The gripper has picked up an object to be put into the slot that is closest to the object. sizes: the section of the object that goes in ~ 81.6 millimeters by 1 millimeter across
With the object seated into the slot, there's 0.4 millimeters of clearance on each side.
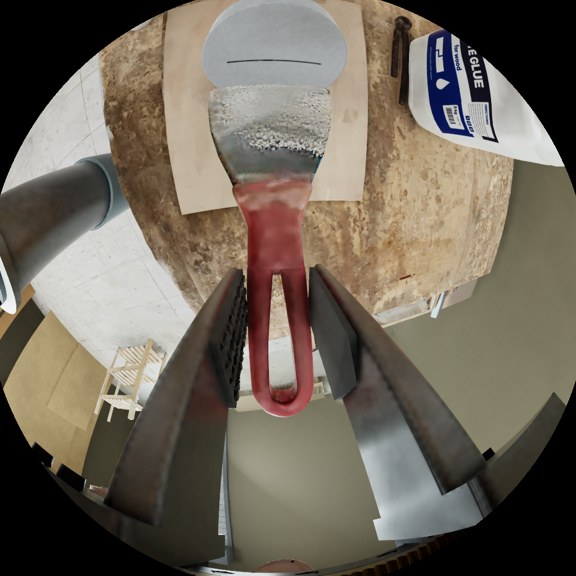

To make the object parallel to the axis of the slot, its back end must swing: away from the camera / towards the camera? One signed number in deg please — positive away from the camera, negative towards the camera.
4
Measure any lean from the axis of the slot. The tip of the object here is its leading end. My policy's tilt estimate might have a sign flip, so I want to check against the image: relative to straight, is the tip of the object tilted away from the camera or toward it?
The tip is tilted away from the camera.
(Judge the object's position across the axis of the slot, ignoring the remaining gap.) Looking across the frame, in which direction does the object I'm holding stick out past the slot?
To the left.
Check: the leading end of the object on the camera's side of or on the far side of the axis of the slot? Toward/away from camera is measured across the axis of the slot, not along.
Camera's side
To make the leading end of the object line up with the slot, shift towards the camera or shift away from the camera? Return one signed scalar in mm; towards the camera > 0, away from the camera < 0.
-14
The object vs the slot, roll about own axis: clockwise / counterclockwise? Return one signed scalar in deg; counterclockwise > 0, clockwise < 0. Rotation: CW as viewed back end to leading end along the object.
1
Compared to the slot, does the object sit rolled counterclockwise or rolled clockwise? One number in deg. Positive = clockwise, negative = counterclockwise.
-1
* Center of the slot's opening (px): x=274, y=60
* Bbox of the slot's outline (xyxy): [226, 59, 321, 64]
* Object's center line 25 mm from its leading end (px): x=270, y=104
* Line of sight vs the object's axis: 34°
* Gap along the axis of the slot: 59 mm
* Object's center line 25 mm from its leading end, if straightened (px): x=270, y=106
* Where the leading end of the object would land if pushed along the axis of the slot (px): x=269, y=48
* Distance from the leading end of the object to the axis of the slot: 15 mm
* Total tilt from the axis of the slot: 4°
